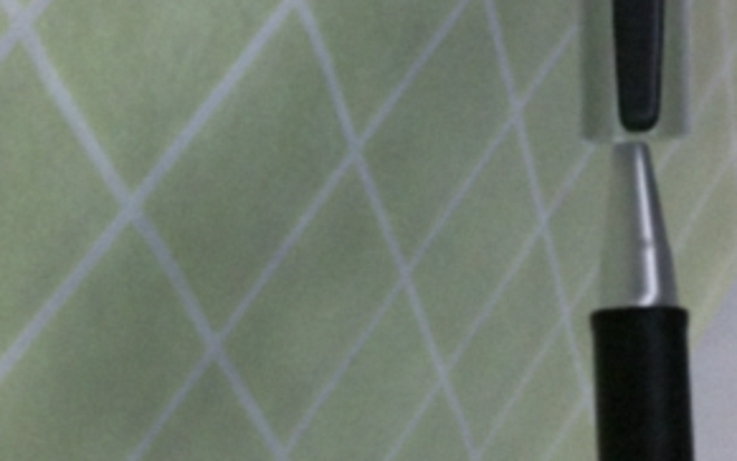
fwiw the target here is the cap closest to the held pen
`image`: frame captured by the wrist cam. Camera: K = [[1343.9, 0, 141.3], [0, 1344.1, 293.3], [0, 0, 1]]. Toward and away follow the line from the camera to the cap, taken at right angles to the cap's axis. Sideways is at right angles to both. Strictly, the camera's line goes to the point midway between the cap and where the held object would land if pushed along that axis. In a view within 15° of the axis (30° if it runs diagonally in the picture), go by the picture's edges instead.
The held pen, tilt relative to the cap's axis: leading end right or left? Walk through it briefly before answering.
Leading end at [630, 144]
20 mm back along its center line: [640, 361]
If it were straight, that would be at [632, 361]
The difference has a component of 8.1 px right
At about 11.67 px/mm, that's 8.1 / 11.67 = 0.7 mm
Its tail end leans asin(0.7 / 20) = 2° that way, so its leading end points left
Final answer: left
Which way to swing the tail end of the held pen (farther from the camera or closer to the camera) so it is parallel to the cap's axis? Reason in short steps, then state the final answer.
If it were straight, the held pen would be seen about 86° from end-on
It's seen about 78° from end-on
Its tail end leans 86 - 78 = 8° closer to the camera, so its leading end points farther from the camera
Final answer: farther
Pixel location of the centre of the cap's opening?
[634, 139]
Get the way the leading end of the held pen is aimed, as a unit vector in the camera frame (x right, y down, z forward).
[0.00, -0.99, 0.12]
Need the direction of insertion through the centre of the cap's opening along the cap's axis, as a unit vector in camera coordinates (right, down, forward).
[-0.02, -1.00, -0.03]
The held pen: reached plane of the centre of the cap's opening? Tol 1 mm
yes
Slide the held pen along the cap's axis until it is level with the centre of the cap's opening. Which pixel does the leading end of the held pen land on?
[630, 139]
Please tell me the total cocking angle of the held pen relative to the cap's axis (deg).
9 degrees
